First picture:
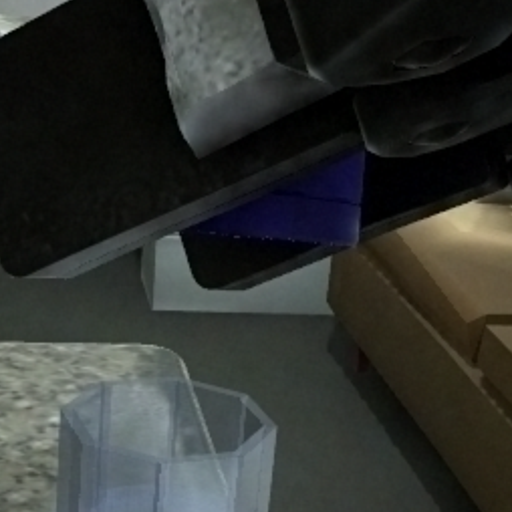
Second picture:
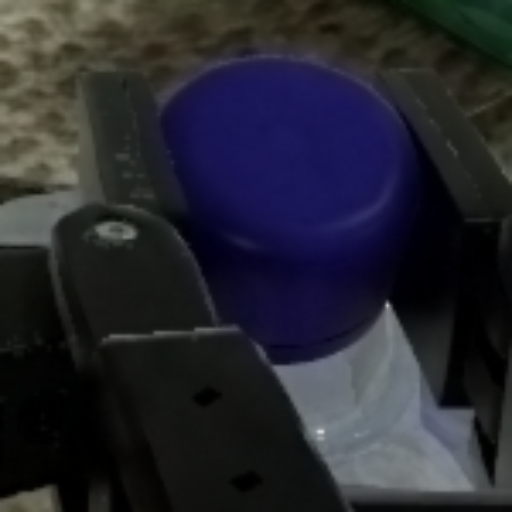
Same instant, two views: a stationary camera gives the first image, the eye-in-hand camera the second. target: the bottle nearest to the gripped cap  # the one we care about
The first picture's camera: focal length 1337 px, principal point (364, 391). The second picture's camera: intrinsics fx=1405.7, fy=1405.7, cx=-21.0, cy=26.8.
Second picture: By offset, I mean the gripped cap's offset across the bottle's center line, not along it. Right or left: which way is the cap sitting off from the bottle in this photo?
left

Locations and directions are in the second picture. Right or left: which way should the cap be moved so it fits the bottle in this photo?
right

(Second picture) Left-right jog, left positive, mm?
-2.0 mm

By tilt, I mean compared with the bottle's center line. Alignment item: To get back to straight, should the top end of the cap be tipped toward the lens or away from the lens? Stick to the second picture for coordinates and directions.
The top end should be tipped 8° toward the lens.

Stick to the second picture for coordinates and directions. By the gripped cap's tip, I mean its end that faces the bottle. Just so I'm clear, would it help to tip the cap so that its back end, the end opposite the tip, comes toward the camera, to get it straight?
Yes

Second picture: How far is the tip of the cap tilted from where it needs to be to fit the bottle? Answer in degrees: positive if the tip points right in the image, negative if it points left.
-15°

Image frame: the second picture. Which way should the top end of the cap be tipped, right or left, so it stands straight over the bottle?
It should be tipped left.

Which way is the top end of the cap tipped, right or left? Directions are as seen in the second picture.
It's tipped right.

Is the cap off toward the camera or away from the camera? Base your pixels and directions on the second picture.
toward the camera
